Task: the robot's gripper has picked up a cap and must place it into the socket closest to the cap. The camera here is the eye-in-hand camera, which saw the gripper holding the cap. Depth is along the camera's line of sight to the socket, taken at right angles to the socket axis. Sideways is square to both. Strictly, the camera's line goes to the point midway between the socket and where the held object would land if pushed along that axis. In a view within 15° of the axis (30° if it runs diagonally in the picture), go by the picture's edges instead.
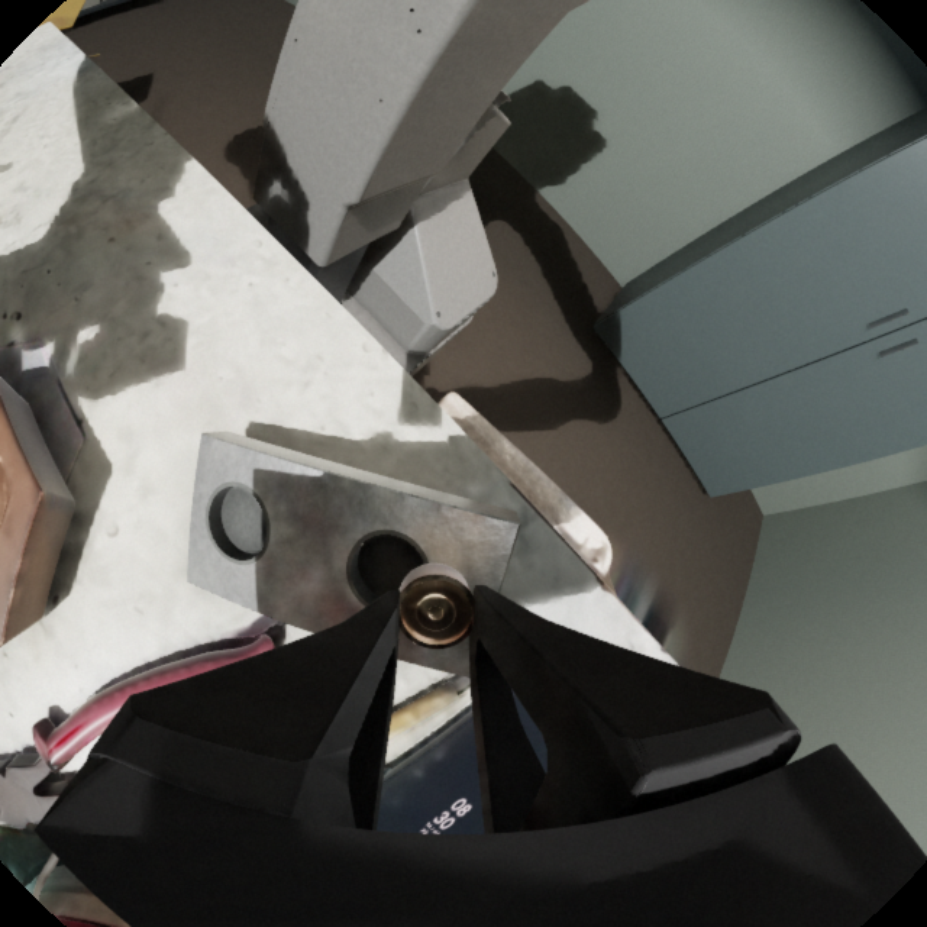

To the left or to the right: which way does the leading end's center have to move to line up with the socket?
left

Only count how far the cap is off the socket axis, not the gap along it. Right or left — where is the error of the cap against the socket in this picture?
Right

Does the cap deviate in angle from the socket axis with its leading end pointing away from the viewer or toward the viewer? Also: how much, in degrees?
3° away

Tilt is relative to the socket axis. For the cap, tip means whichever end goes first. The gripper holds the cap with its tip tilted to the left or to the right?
The tip is tilted to the left.

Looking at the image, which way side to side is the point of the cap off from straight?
Left

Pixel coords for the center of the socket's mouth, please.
[387, 574]

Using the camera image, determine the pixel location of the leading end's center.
[434, 598]

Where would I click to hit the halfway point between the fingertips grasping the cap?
[435, 609]

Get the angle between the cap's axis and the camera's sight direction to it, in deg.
23

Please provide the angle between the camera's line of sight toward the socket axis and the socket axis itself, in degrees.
24

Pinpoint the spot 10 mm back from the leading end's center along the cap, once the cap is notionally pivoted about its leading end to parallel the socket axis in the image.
[430, 614]

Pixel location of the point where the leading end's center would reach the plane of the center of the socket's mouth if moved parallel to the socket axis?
[439, 577]
